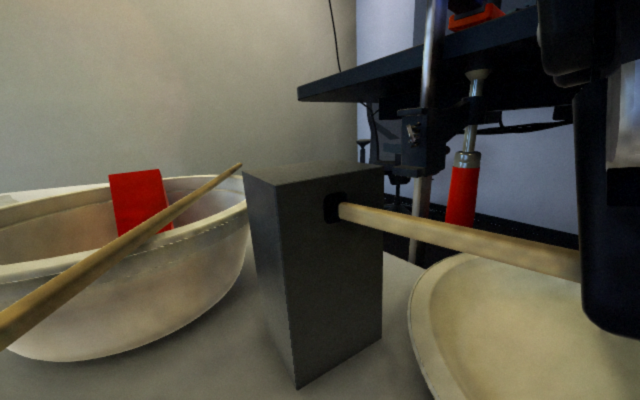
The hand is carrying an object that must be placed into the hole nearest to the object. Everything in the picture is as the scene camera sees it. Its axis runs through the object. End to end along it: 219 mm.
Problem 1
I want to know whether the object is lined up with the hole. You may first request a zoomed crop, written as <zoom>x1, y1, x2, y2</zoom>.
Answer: <zoom>300, 160, 420, 280</zoom>
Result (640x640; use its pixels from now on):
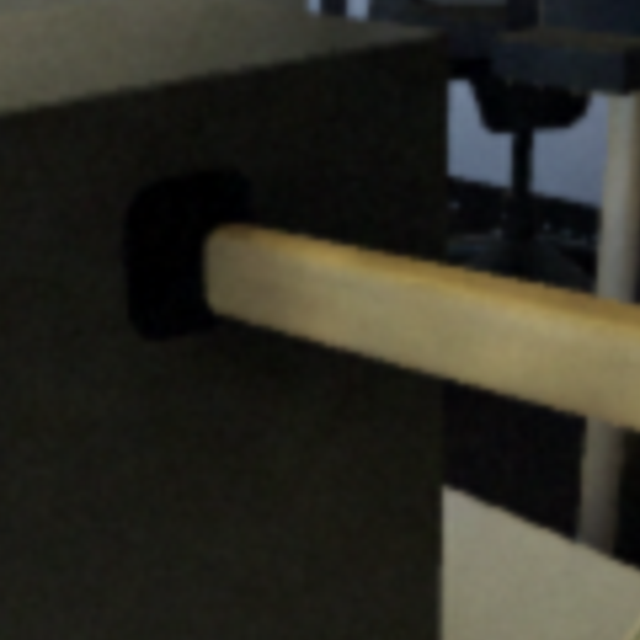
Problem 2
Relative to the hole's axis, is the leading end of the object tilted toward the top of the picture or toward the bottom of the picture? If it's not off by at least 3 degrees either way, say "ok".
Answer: Down
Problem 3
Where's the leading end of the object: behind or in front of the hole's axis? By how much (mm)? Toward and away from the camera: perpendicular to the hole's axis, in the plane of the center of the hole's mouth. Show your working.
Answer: Leading end at [221, 266], hole at [191, 253]
Gap along the axis ≈ 3.7 mm
Pushed straight in, it lands at [186, 252]
Its miss has a component of 5.3 px toward the viewer
Scale that way ≈ 12.62 px/mm
Offset = 5.3 / 12.62 = 0.4 mm
=> In front, 0.4 mm
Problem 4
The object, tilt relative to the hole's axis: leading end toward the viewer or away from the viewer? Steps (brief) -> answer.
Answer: If it were straight, the object would be seen about 39° from end-on
It's seen about 52° from end-on
Its tail end leans 52 - 39 = 13° away from the viewer, so its leading end points toward the viewer
=> Toward
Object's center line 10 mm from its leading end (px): [360, 300]
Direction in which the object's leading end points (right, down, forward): [-0.71, -0.16, 0.69]
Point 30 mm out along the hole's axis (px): [577, 415]
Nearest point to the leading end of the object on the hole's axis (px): [226, 268]
